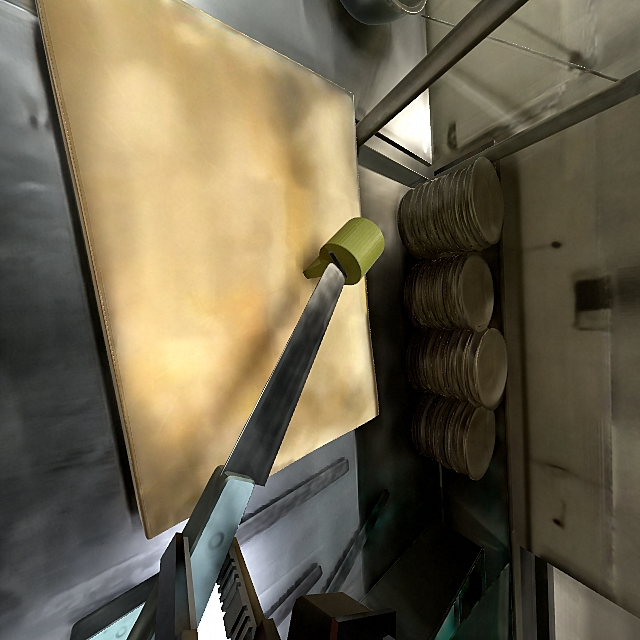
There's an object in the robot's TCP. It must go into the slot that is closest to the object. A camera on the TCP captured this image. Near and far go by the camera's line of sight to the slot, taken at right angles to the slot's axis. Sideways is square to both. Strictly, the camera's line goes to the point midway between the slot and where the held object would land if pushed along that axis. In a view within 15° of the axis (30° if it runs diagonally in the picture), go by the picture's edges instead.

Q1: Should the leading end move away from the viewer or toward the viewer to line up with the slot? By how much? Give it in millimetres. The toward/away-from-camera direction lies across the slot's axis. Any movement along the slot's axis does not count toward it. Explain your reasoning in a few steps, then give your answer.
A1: Leading end at [338, 269], slot at [339, 266]
Gap along the axis ≈ 9.9 mm
Pushed straight in, it lands at [344, 262]
Its miss has a component of 5.7 px toward the viewer
Scale that way ≈ 0.69 px/mm
Offset = 5.7 / 0.69 = 8.3 mm
Answer: 8.3 mm away

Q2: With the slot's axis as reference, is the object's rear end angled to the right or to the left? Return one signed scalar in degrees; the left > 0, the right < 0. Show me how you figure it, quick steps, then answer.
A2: Leading end at [338, 269]
50 mm back along its center line: [318, 314]
If it were straight, that would be at [305, 306]
The difference has a component of 14.9 px to the right
At about 1.24 px/mm, that's 14.9 / 1.24 = 12.0 mm
Its rear end leans asin(12.0 / 50) = 14° that way, so its leading end points to the left
Answer: -14

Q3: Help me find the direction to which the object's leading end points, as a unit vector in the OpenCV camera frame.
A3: [0.36, -0.83, 0.43]
